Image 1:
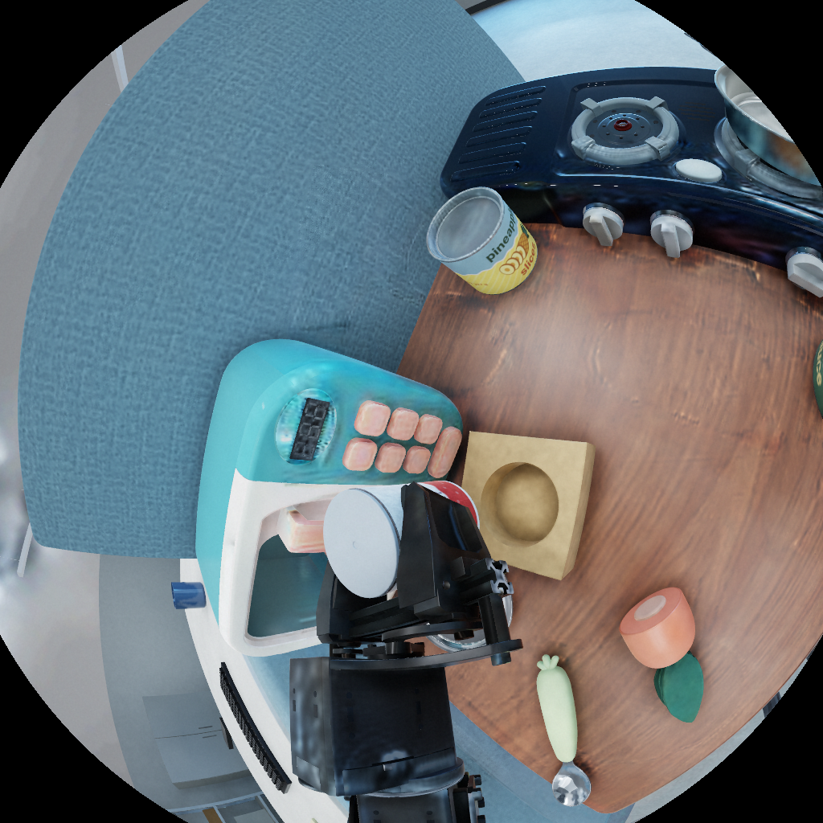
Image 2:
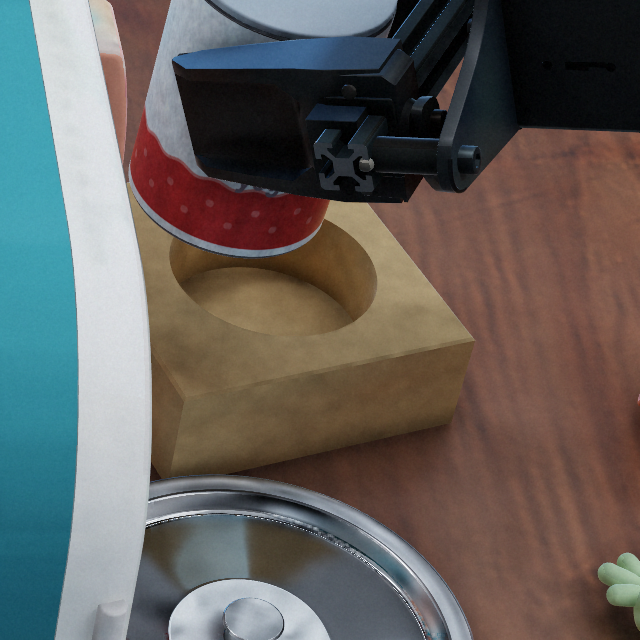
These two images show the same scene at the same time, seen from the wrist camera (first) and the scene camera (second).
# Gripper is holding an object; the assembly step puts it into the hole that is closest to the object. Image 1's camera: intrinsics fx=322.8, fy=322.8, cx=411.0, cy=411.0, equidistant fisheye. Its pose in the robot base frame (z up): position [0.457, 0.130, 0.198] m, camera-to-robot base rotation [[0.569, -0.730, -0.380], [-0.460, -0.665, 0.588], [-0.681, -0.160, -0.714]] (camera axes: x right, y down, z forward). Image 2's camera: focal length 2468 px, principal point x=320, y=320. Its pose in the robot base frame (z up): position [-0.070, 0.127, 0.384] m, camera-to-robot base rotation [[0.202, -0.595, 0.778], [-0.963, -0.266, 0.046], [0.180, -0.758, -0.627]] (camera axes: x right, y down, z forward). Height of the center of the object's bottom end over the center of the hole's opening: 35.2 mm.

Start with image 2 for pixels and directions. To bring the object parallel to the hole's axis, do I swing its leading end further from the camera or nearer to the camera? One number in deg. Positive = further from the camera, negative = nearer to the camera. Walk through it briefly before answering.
Leading end at x=226, y=193
30 mm back along its center line: x=258, y=85
If it were straight, that would be at x=248, y=81
The difference has a component of 1.6 px nearer to the camera
At about 2.64 px/mm, that's 1.6 / 2.64 = 0.6 mm
Its back end leans asin(0.6 / 30) = 1° that way, so its leading end points further from the camera
=> -1
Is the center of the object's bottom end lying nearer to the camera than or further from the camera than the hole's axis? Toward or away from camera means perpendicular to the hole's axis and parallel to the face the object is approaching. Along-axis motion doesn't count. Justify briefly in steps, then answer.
Image 2: leading end at x=226, y=193, hole at x=273, y=267
Image 1: leading end at x=443, y=521, hole at x=517, y=505
Let g be the gap along the axis, d the offset away from image 2's camera, and s the offset to the right in image 2
s ≈ -14.0 mm
In image 2 it looks 13.5 mm out along the axis: 0.79 g + 0.61 d + 0.01 s = 13.5
In image 1 it looks 39.2 mm out along the axis: 0.42 g - 0.75 d - 0.51 s = 39.2
Solving: g = 35.1 mm, d = -23.1 mm
=> Nearer
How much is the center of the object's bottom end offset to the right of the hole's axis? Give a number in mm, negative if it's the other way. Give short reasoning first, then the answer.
Leading end at x=226, y=193, hole at x=273, y=267
Gap along the axis ≈ 35.2 mm
Pushed straight in, it lands at x=202, y=315
Its miss has a component of 60.5 px to the left
Scale that way ≈ 4.32 px/mm
Offset = 60.5 / 4.32 = 14.0 mm
=> -14.0
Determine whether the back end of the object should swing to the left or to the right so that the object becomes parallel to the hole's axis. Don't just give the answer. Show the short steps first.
Leading end at x=226, y=193
30 mm back along its center line: x=258, y=85
If it were straight, that would be at x=248, y=81
The difference has a component of 11.2 px to the right
At about 4.73 px/mm, that's 11.2 / 4.73 = 2.4 mm
Its back end leans asin(2.4 / 30) = 5° that way, so its leading end points to the left
=> Left
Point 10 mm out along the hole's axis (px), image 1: x=510, y=506
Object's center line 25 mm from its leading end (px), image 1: x=412, y=530
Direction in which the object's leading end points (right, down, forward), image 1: [0.65, 0.10, 0.75]
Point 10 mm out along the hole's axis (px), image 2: x=281, y=234
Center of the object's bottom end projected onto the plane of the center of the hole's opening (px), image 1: x=478, y=515
